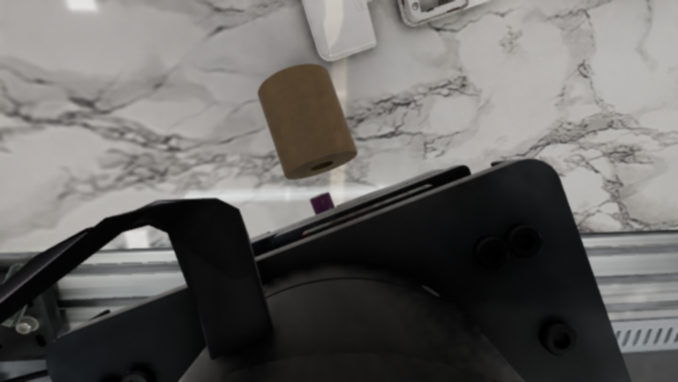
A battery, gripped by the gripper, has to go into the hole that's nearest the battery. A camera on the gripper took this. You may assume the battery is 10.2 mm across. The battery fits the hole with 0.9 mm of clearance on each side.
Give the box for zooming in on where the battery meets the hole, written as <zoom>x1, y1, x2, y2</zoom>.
<zoom>250, 140, 350, 240</zoom>
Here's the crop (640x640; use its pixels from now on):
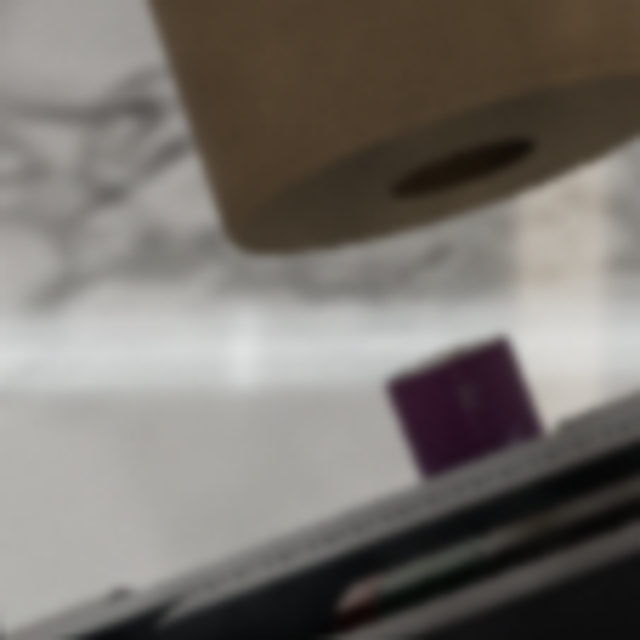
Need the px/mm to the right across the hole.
12.9
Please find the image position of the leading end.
[443, 352]
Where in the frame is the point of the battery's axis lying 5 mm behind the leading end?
[467, 413]
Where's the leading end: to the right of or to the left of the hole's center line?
left
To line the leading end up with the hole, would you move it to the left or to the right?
right
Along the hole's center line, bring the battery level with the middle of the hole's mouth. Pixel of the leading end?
[387, 189]
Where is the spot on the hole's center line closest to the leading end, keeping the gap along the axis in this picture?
[518, 329]
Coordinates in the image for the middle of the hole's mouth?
[463, 168]
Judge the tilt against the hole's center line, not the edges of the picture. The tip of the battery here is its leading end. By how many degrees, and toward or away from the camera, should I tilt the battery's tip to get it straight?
11 degrees, away from the camera.
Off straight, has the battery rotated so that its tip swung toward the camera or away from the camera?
Toward the camera
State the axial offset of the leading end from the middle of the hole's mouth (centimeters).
1.33
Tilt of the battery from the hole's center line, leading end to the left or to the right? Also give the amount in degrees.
2 degrees left
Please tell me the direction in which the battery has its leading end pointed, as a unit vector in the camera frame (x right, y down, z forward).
[-0.36, -0.93, -0.08]
